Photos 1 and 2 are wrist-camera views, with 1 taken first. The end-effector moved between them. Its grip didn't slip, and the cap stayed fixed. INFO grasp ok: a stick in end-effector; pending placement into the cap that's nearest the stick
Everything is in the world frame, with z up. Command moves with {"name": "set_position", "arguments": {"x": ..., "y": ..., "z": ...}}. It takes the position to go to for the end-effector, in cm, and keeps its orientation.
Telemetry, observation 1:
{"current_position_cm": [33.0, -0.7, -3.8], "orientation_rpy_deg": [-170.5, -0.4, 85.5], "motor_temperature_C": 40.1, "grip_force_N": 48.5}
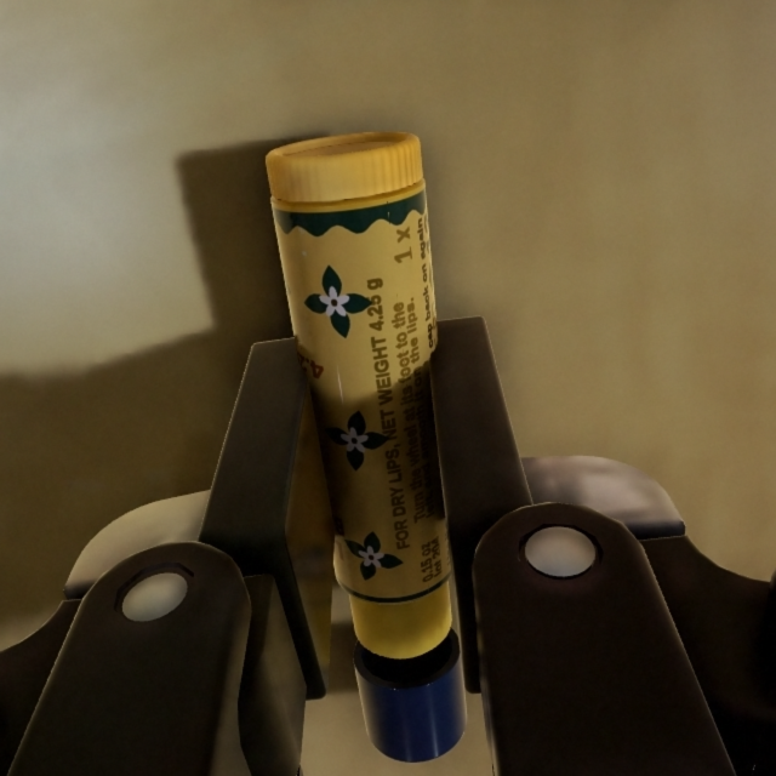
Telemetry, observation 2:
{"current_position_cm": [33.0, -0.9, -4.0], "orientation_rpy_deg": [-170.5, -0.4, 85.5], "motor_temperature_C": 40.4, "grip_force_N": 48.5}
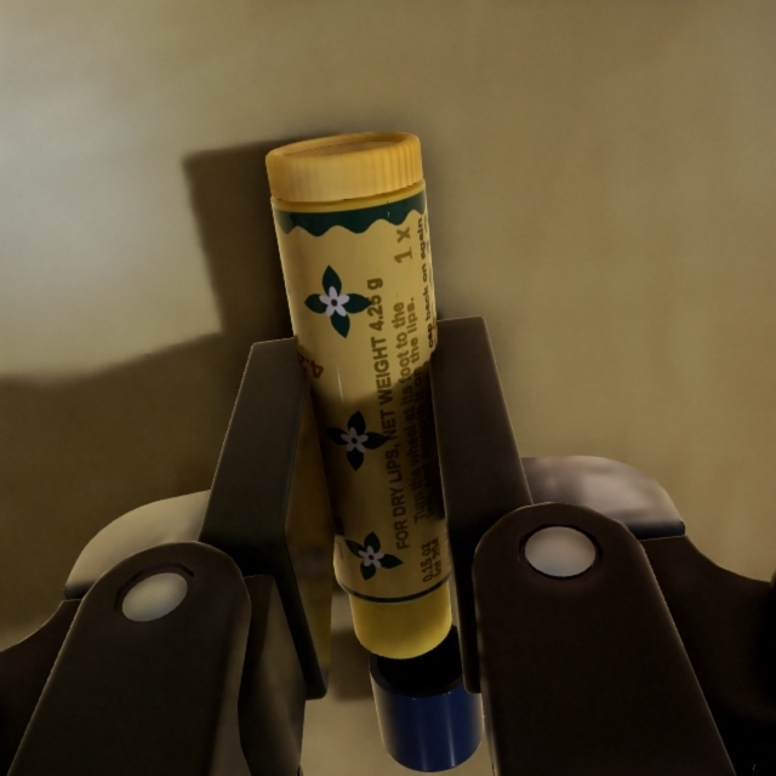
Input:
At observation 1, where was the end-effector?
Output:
[33.0, -0.7, -3.8]
